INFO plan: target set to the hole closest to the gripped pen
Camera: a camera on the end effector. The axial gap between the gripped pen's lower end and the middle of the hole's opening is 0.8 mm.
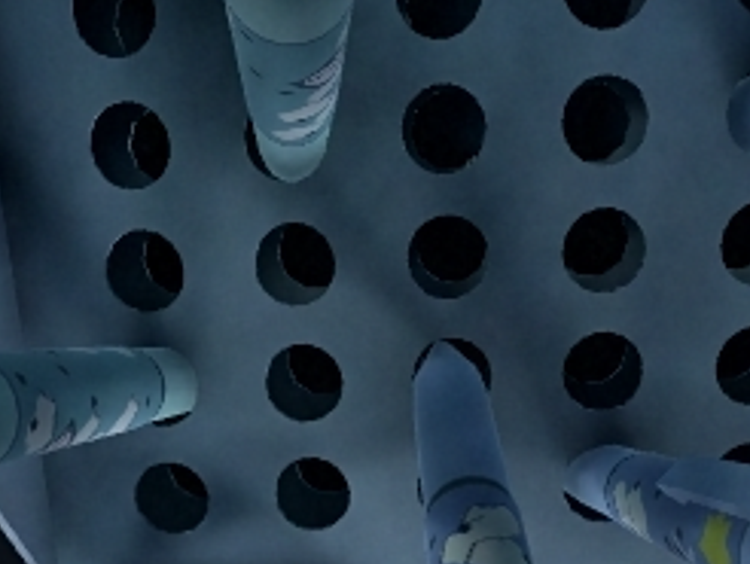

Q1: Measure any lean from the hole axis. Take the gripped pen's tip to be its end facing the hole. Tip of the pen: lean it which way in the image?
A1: Right
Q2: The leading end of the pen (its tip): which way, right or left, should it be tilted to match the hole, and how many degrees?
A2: Right, 7°
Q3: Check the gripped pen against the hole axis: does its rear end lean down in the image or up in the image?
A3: Down
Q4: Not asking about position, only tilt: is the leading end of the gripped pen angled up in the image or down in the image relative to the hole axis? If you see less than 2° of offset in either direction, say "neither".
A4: Up
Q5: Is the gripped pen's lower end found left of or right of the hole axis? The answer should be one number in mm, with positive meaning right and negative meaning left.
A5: -2
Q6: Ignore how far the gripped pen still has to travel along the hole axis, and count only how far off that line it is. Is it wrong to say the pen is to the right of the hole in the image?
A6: Yes
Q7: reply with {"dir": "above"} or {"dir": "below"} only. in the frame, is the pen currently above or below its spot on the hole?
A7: {"dir": "above"}
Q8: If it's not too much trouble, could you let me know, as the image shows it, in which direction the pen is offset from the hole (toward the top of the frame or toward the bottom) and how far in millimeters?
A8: Toward the top of the frame, 5 mm
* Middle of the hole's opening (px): (451, 377)
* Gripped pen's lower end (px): (440, 347)
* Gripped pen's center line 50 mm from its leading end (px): (471, 516)
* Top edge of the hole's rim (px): (452, 337)
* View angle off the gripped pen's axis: 22°
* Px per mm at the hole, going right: 6.8
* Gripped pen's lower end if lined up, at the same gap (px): (451, 379)
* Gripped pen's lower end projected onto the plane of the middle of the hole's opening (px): (441, 346)
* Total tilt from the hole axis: 15°
